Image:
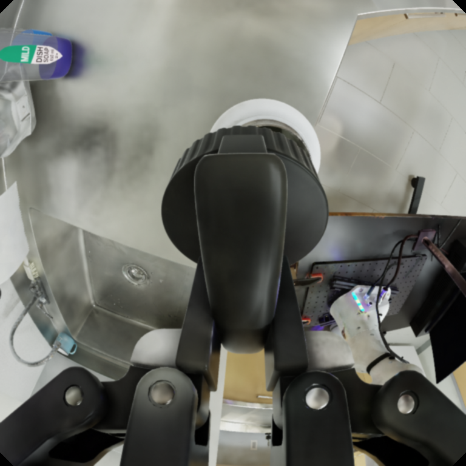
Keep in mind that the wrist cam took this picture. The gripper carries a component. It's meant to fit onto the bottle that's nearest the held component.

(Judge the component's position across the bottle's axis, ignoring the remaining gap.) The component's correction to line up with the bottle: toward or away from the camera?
Toward
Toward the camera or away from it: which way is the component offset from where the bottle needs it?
Away
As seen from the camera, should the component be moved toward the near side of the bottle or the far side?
near
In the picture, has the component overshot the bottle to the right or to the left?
It has overshot to the left.
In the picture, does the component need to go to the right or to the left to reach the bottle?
It needs to go to the right.
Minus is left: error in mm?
-13 mm
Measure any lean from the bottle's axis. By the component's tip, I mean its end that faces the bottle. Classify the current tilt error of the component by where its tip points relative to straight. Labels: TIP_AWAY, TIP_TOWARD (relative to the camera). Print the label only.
TIP_TOWARD
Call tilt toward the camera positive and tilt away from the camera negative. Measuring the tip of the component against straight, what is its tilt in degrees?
+13°
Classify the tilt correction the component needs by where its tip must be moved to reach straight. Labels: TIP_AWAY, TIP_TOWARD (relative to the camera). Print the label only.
TIP_AWAY
